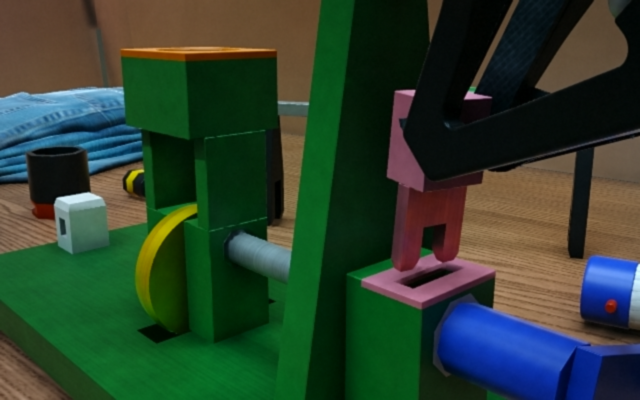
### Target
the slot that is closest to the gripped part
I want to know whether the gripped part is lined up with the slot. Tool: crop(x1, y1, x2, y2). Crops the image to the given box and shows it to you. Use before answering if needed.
crop(300, 170, 470, 340)
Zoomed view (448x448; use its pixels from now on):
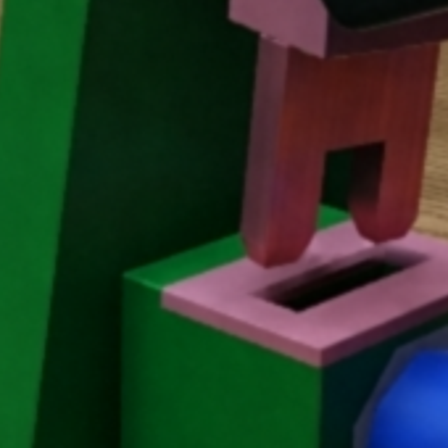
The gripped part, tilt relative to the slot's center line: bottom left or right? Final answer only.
left
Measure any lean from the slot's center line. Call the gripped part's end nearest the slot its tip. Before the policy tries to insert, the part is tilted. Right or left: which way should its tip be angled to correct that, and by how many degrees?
Right, 4 degrees
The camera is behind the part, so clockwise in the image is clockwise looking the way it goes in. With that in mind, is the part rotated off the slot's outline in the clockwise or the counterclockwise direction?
It's rotated off in the clockwise direction.
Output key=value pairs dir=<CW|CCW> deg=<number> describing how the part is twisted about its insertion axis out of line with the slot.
dir=CW deg=10
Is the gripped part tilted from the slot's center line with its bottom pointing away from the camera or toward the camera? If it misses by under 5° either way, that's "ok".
ok
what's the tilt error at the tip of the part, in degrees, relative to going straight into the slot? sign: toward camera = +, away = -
-3°
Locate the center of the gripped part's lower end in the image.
[328, 249]
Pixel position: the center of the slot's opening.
[343, 275]
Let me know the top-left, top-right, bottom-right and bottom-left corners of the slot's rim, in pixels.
[254, 293], [384, 243], [427, 257], [298, 309]
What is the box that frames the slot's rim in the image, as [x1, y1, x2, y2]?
[254, 243, 427, 309]
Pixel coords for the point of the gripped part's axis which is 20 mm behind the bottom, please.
[350, 58]
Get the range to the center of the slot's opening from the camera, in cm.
18.1 cm
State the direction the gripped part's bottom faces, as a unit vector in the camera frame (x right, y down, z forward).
[-0.06, 0.95, 0.31]
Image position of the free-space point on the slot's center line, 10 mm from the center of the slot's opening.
[347, 180]
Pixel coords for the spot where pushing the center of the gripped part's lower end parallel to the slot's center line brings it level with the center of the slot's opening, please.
[326, 279]
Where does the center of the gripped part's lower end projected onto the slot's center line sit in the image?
[344, 245]
